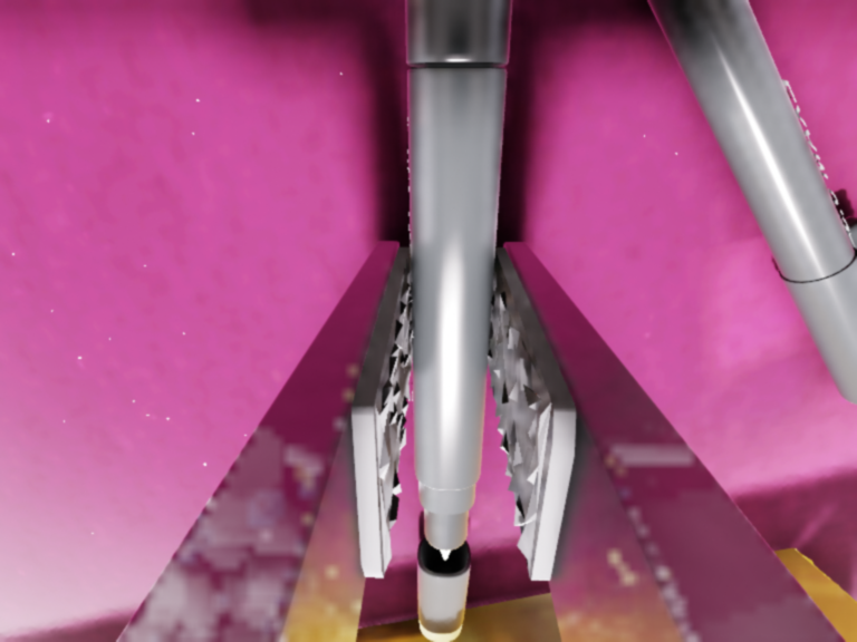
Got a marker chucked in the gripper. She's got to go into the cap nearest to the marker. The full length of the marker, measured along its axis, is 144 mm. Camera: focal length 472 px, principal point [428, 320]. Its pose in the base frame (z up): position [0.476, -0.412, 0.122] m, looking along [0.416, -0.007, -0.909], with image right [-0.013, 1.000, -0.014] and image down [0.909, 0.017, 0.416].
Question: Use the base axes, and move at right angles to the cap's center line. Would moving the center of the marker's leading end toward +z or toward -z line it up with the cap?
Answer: -z

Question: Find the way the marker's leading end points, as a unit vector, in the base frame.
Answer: [1.00, 0.01, -0.02]

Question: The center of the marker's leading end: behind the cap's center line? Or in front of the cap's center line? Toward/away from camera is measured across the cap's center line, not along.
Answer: in front

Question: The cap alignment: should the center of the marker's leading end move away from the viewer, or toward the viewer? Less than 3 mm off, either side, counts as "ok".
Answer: ok

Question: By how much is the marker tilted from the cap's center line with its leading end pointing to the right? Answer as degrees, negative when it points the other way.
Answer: 1

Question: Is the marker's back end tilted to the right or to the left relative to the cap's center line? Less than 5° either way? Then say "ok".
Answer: ok

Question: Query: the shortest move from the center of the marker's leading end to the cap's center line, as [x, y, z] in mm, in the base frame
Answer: [0.0, -0.2, -2.3]

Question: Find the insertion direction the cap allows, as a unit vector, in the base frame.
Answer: [1.00, -0.01, 0.00]

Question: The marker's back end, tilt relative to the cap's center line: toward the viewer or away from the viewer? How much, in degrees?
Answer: toward, 1°

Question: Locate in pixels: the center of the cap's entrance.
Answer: [444, 552]

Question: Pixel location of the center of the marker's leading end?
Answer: [445, 557]

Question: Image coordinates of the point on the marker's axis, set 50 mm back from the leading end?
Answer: [449, 388]

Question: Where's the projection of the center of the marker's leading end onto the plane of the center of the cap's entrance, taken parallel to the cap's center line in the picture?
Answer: [445, 560]
